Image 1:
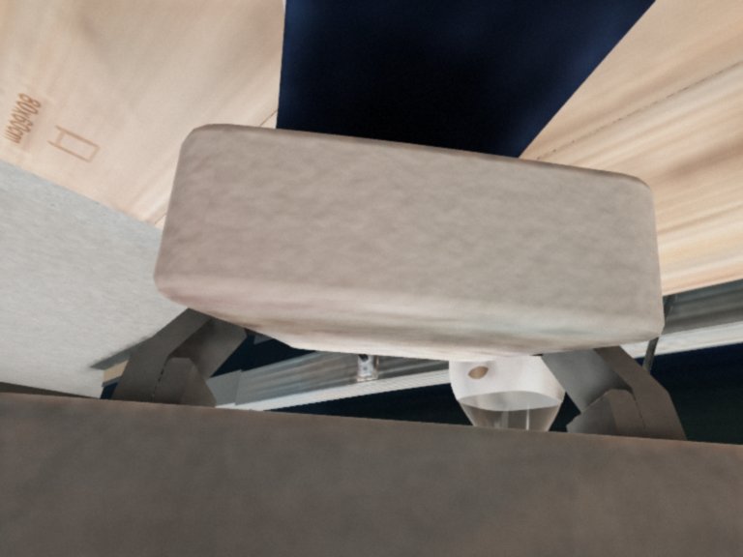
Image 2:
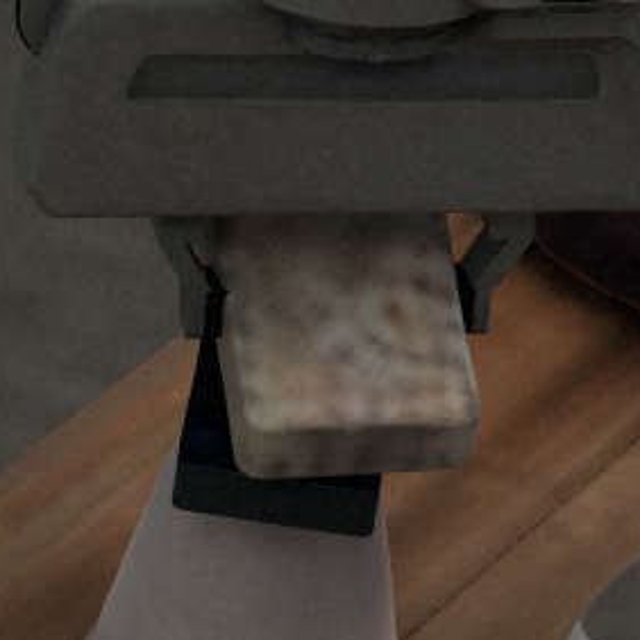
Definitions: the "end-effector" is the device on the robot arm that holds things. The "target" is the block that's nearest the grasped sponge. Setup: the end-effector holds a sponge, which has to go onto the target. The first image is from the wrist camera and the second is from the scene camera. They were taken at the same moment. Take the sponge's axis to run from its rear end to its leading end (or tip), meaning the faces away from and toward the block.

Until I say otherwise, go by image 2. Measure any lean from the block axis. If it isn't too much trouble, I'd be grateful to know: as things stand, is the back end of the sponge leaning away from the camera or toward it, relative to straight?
Toward

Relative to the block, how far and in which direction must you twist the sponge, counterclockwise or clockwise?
Twist it 14° clockwise.

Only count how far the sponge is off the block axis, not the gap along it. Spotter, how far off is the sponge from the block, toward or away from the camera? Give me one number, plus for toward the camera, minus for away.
+15.0 mm

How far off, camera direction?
15.0 mm too close to the camera.

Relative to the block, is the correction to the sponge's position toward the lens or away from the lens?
Away from the lens

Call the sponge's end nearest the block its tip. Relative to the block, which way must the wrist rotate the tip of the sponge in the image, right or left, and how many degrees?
Right, 3 degrees

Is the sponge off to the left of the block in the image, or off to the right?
It's off to the right.

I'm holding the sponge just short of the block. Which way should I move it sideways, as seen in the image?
Left.

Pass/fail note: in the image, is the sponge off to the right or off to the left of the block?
Off to the right
